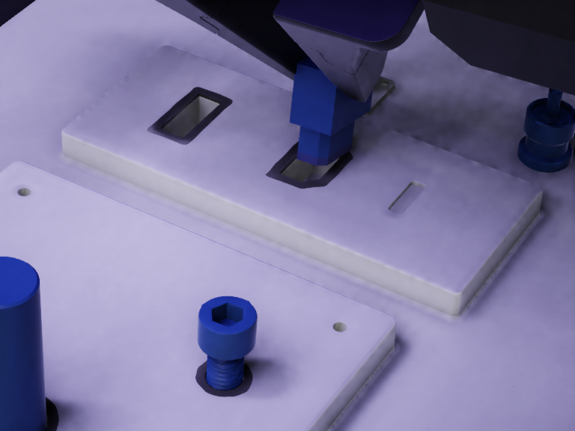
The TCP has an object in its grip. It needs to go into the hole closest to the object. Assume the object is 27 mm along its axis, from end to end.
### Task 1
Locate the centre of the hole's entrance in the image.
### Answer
(313, 161)

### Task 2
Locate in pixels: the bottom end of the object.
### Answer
(325, 153)

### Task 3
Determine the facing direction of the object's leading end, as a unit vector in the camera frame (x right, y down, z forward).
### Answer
[-0.09, 0.89, 0.45]

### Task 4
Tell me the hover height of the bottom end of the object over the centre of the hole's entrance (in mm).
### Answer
2.9

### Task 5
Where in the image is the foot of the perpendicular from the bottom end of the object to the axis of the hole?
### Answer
(314, 152)

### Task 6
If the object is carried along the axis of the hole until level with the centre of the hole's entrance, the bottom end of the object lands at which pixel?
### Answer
(325, 162)

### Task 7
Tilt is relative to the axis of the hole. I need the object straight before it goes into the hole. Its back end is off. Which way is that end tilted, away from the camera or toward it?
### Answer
Away from the camera.

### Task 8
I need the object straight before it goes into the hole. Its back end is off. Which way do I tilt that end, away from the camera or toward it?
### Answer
Toward the camera.

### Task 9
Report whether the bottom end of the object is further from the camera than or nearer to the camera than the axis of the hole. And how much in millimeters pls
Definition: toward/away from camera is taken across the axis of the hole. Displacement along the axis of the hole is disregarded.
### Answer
0.1 mm nearer

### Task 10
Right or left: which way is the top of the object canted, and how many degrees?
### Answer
Right, 2 degrees

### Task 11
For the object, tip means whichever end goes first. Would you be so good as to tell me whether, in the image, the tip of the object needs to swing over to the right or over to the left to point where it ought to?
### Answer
It needs to swing 2° over to the right.
